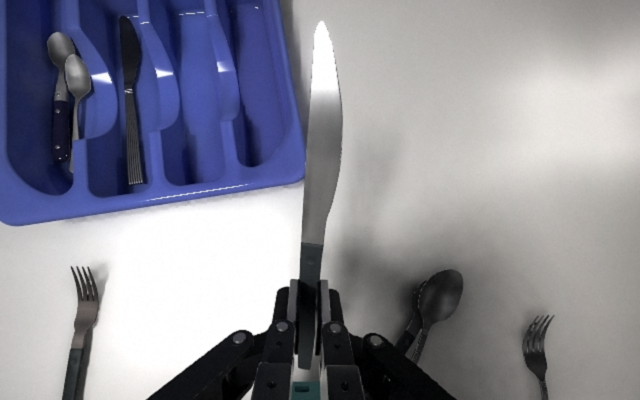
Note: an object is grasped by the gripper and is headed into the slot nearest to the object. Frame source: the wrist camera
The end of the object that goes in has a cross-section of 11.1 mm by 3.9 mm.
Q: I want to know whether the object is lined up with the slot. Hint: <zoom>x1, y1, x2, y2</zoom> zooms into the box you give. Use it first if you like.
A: <zoom>260, 300, 360, 400</zoom>
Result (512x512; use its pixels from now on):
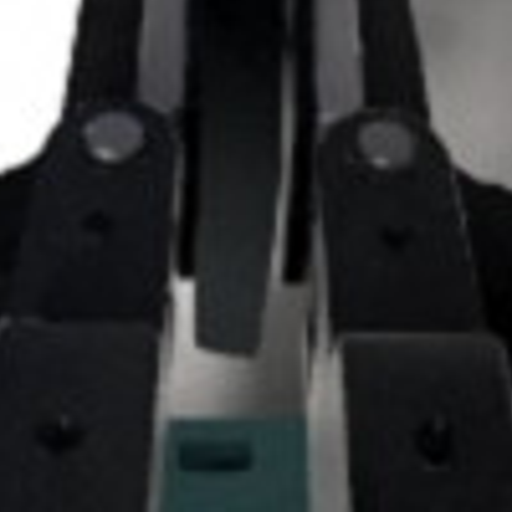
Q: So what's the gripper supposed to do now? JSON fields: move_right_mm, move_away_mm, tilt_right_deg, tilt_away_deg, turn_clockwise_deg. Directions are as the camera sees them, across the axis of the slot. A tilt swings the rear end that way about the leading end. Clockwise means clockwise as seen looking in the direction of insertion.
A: {"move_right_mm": -0.7, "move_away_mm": 0.7, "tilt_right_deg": 0, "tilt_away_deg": -2, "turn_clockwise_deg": -10}
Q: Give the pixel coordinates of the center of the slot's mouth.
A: (215, 457)
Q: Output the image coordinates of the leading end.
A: (226, 348)
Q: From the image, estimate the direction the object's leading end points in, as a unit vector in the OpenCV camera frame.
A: [-0.07, 0.91, 0.40]
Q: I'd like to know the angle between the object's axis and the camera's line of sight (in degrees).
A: 32°
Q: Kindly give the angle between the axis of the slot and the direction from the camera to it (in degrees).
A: 27°
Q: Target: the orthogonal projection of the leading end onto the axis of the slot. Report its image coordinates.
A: (222, 343)
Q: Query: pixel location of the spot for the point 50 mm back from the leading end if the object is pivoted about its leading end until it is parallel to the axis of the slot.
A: (240, 115)
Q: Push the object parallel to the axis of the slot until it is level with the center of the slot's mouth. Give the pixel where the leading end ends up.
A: (219, 462)
